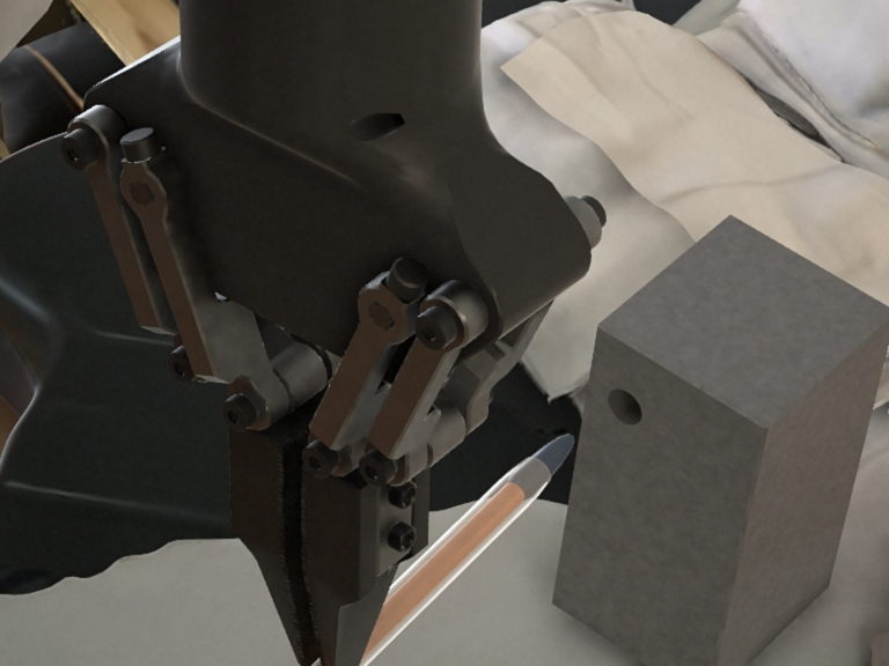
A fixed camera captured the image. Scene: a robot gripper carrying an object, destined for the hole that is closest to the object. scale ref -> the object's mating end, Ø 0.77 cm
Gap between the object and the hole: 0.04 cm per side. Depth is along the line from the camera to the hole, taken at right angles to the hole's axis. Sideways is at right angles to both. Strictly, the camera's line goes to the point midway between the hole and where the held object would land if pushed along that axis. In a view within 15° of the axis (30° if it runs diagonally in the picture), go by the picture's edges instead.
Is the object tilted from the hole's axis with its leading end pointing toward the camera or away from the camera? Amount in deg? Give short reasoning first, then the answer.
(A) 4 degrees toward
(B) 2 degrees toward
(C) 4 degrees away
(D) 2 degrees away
If it were straight, the object would be seen about 53° from end-on
It's seen about 57° from end-on
Its rear end leans 57 - 53 = 4° away from the camera, so its leading end points toward the camera
So: A
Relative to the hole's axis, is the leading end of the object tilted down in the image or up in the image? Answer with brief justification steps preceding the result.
Leading end at (571, 436)
50 mm back along its center line: (415, 589)
If it were straight, that would be at (413, 572)
The difference has a component of 14.2 px down in the image
At about 5.23 px/mm, that's 14.2 / 5.23 = 2.7 mm
Its rear end leans asin(2.7 / 50) = 3° that way, so its leading end points up in the image
So: up
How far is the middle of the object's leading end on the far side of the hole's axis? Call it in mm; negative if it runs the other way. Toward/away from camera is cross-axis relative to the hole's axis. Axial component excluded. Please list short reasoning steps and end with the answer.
Leading end at (571, 436), hole at (624, 406)
Gap along the axis ≈ 17.2 mm
Pushed straight in, it lands at (623, 392)
Its miss has a component of 8.3 px toward the camera
Scale that way ≈ 3.06 px/mm
Offset = 8.3 / 3.06 = 2.7 mm
So: -2.7
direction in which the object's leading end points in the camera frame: [0.62, -0.57, 0.54]
